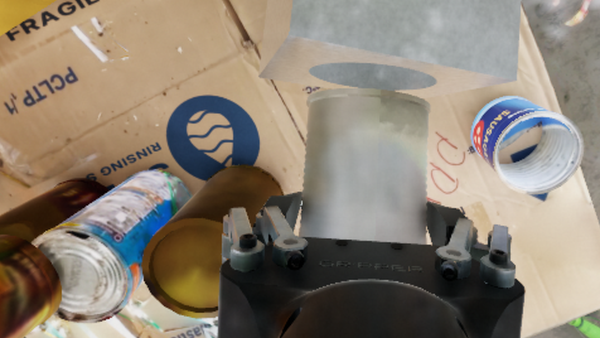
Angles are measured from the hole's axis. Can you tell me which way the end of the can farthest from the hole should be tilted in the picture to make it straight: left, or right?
Left
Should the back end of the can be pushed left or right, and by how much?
Left, 2°
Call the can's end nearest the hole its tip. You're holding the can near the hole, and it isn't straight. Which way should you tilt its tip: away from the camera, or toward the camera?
toward
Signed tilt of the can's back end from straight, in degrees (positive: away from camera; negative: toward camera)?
-6°
